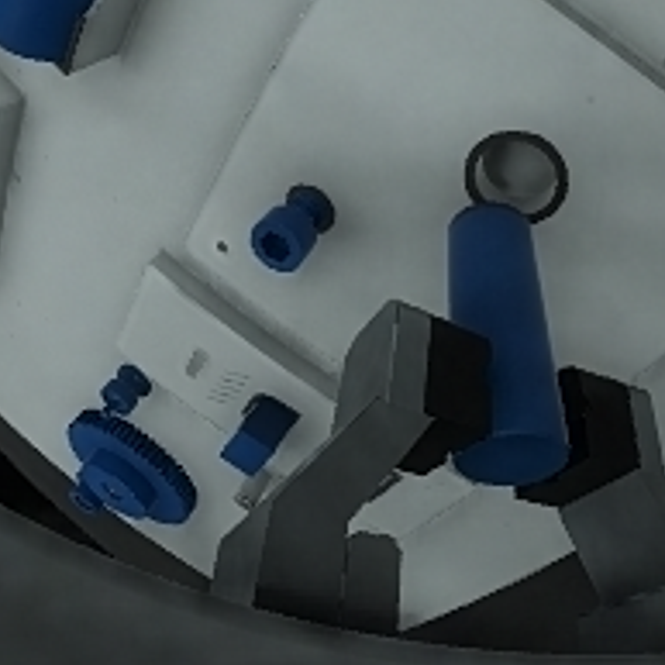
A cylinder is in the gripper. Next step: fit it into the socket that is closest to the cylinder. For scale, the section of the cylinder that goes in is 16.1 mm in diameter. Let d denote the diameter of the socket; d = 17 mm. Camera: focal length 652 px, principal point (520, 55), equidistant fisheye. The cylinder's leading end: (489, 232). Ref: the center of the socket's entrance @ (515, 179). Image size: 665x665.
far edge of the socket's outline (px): (503, 213)
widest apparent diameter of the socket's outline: 83 px
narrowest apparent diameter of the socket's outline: 73 px
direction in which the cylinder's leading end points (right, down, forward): [-0.09, -0.43, 0.90]
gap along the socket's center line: 14.1 mm
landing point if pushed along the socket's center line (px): (501, 198)
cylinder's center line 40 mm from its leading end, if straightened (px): (438, 373)
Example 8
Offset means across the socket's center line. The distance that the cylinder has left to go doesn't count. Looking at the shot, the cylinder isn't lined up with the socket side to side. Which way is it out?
Left
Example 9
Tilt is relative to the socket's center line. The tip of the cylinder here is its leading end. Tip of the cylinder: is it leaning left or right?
Left.
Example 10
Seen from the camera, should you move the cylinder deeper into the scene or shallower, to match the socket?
Shallower
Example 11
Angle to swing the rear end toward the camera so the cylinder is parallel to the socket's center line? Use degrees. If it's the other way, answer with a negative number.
6
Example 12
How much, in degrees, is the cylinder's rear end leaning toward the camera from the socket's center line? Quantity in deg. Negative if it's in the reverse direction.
-6
